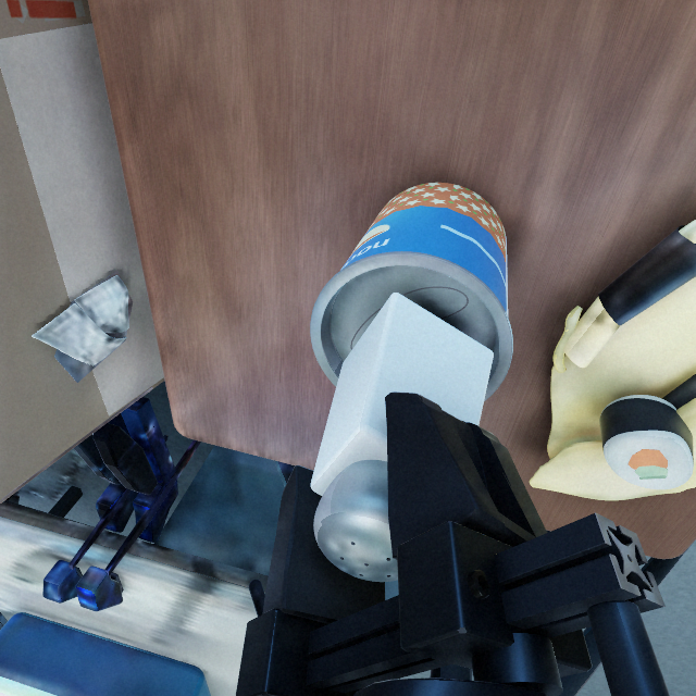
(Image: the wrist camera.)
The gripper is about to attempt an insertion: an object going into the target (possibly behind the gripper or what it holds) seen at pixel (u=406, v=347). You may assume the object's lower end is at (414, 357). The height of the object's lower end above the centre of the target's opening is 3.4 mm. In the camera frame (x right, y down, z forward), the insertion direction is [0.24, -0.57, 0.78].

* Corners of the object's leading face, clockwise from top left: (394, 288), (496, 351), (432, 416), (342, 362)
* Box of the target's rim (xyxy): [320, 267, 498, 414]
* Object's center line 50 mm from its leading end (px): (386, 475)
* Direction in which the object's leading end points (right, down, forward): [0.25, -0.56, 0.79]
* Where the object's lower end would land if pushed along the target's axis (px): (416, 351)

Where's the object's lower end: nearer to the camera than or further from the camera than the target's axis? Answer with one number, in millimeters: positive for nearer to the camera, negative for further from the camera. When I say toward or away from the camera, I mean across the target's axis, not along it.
-1

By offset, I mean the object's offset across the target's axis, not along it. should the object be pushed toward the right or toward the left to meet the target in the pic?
toward the left

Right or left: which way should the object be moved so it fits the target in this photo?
left

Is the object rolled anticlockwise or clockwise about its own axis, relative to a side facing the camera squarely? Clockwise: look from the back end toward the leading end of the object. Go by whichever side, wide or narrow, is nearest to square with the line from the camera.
Clockwise

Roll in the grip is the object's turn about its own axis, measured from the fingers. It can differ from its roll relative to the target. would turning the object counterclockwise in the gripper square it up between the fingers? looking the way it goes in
no

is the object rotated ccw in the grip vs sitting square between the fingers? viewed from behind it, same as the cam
yes
